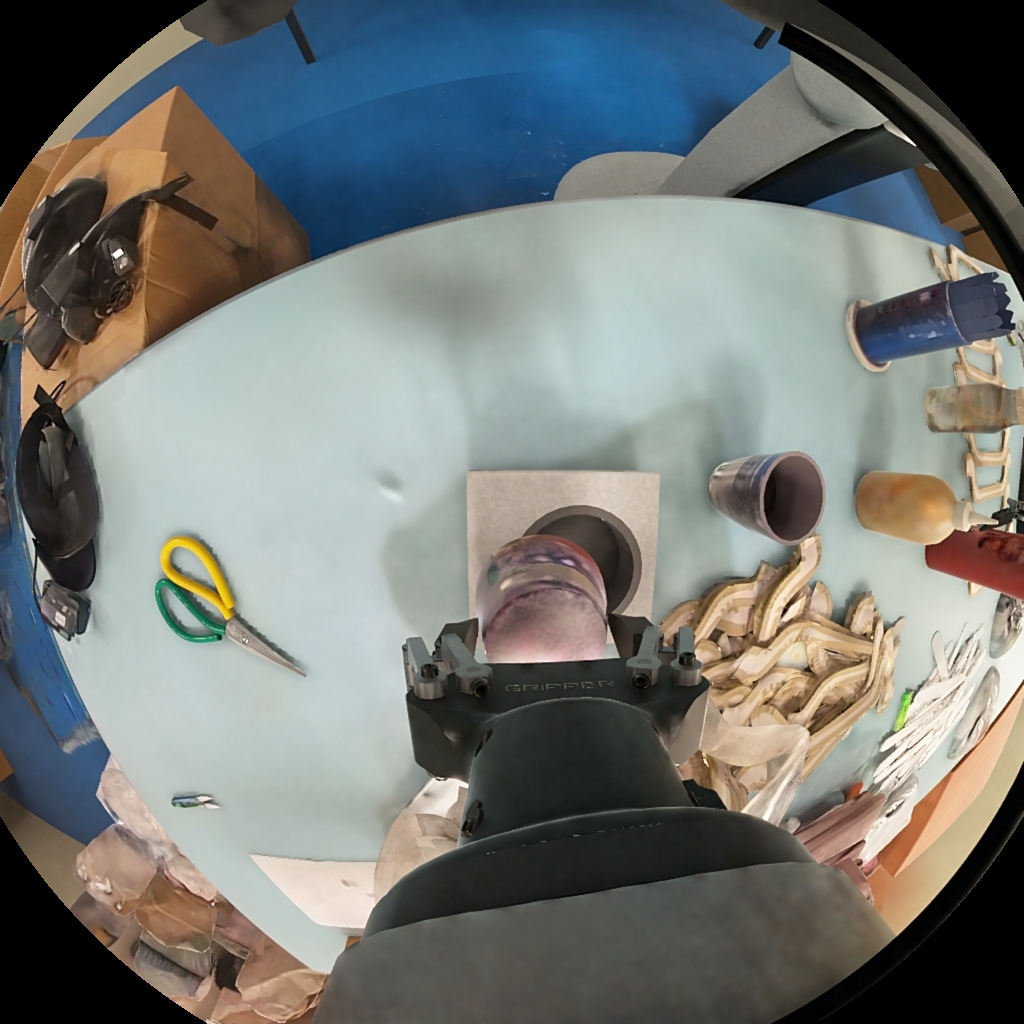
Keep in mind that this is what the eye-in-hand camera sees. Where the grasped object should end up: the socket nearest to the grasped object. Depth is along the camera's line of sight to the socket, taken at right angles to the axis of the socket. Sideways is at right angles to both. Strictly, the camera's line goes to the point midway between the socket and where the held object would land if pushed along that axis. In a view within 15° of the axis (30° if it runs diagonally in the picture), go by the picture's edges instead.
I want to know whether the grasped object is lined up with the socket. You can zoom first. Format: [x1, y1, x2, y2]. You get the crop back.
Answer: [290, 380, 640, 730]
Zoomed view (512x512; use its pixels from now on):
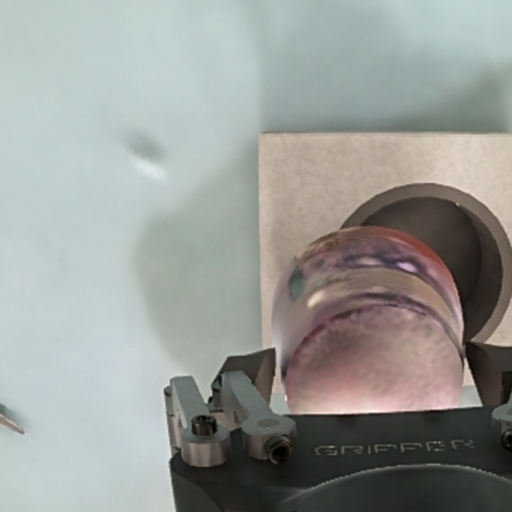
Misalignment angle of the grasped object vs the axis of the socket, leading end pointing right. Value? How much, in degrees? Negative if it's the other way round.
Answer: 4
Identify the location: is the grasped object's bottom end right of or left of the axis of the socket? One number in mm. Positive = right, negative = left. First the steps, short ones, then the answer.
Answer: Leading end at (365, 317), socket at (421, 281)
Gap along the axis ≈ 35.0 mm
Pushed straight in, it lands at (357, 294)
Its miss has a component of 62.5 px left
Scale that way ≈ 2.04 px/mm
Offset = 62.5 / 2.04 = 30.6 mm
Final answer: -30.6
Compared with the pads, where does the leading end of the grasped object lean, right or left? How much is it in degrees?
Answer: left, 1°
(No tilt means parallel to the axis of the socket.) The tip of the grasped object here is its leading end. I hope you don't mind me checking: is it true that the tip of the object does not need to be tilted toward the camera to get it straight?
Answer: Yes
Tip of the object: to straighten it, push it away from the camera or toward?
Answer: Away
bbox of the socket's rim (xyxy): [335, 196, 503, 360]
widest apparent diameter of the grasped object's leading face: 189 px
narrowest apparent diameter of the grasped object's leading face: 171 px
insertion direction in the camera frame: [-0.04, -0.13, 0.99]
